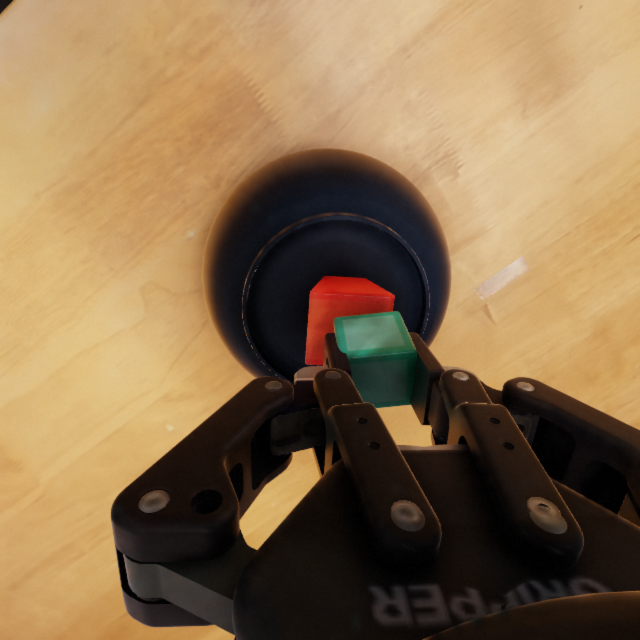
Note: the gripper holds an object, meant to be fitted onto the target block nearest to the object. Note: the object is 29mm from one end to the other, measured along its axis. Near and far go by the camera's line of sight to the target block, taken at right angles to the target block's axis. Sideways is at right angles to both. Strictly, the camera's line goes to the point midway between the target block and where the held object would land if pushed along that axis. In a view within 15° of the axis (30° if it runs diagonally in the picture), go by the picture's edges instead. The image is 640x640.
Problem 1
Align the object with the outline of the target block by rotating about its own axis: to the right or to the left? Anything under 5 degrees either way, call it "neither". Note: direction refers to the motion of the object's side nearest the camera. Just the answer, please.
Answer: right
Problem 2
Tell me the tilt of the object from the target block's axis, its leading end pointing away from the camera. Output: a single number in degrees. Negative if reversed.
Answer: -9
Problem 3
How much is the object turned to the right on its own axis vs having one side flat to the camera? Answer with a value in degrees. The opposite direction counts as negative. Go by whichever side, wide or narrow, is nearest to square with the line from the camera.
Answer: 11
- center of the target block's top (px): (349, 331)
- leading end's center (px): (367, 339)
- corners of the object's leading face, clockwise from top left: (332, 316), (399, 309), (398, 360), (337, 367)
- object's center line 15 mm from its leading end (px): (372, 360)
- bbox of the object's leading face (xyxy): [332, 309, 399, 367]
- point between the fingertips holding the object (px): (368, 352)
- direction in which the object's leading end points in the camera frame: [-0.05, -0.52, 0.85]
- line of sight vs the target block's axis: 24 degrees
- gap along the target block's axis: 14.5 mm
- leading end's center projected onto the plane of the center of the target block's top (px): (361, 327)
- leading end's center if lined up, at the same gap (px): (353, 344)
